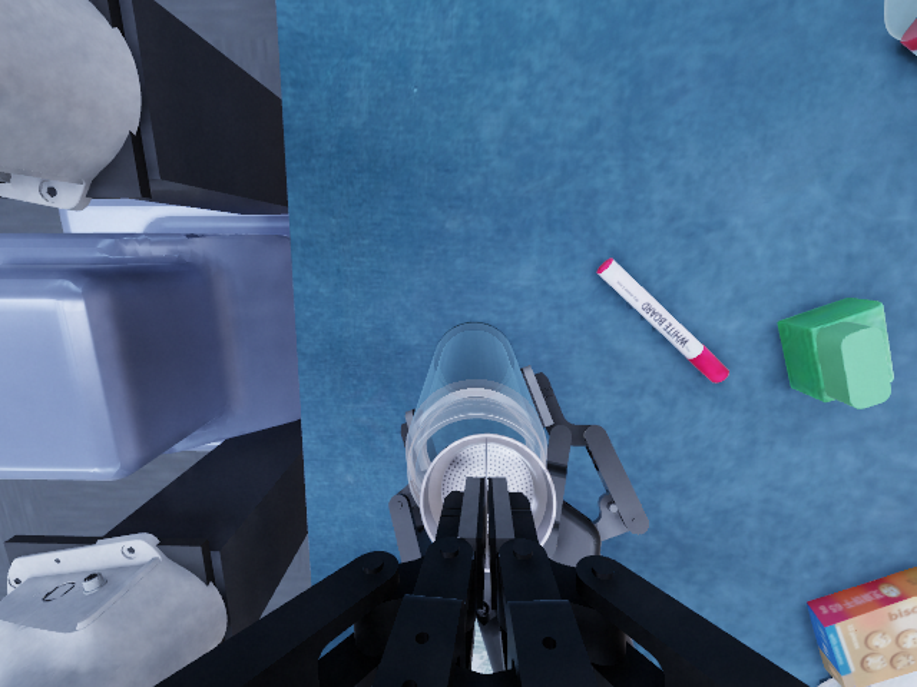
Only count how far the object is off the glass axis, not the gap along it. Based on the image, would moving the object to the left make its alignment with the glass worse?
No
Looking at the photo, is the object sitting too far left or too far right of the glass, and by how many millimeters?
Too far right, 4.2 mm
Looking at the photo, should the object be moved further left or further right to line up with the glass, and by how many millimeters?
Further left, 4.2 mm
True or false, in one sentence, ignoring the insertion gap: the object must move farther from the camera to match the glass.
True, it must move farther from the camera.
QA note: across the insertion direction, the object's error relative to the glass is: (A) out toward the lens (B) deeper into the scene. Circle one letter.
A
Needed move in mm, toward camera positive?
-2.1 mm
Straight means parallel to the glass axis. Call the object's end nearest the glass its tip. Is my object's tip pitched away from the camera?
Yes.
